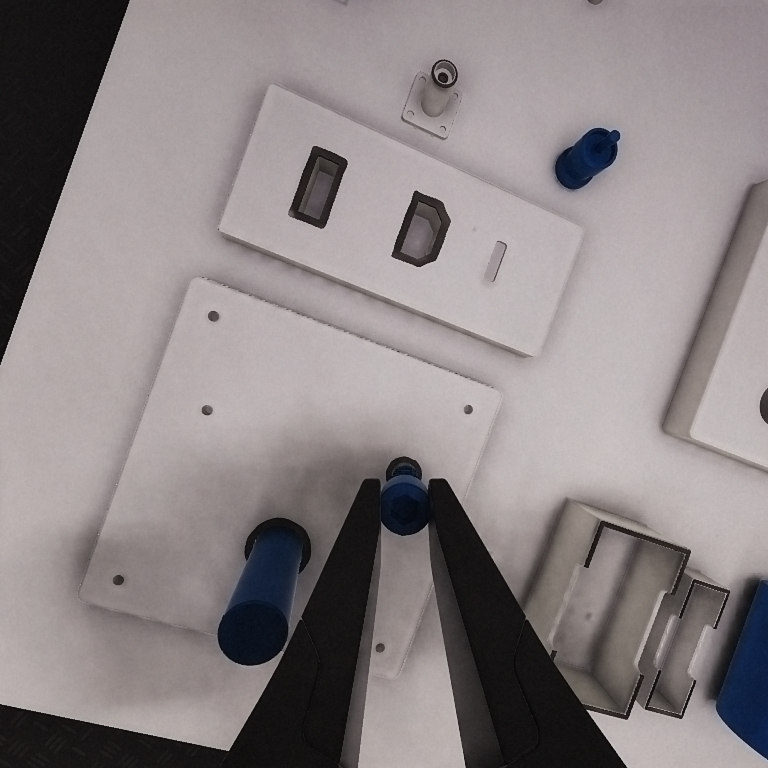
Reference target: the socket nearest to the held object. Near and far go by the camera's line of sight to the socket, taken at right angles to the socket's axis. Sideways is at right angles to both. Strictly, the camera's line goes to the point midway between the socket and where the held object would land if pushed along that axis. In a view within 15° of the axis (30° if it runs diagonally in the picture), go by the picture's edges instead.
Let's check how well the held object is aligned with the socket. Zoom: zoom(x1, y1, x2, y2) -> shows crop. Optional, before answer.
zoom(350, 420, 450, 520)
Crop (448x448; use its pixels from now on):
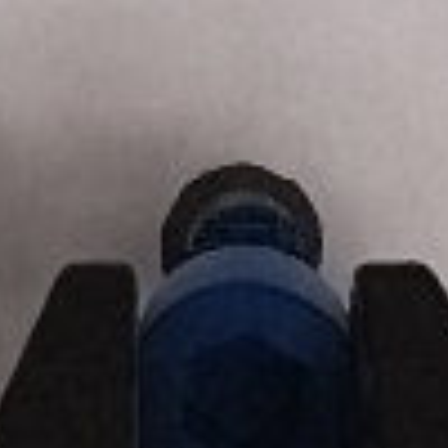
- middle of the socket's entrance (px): (242, 245)
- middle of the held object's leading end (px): (248, 261)
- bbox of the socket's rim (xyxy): [185, 191, 297, 301]
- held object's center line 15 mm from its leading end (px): (246, 327)
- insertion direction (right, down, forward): [-0.13, -0.06, 0.99]
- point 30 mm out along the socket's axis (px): (332, 393)
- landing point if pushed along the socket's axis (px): (217, 210)
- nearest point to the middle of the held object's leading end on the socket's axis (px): (275, 300)
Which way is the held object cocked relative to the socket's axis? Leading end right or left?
right
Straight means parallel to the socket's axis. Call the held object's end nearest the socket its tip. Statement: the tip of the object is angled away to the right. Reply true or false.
true
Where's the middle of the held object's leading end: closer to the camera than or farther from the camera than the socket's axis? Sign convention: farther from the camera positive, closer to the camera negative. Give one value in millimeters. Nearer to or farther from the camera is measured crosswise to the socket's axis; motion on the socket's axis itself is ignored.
-3.5
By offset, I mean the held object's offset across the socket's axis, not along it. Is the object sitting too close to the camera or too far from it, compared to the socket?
Too close
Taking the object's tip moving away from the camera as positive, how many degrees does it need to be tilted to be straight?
-8°
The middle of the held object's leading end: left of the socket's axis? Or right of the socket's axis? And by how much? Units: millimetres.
0.2 mm left
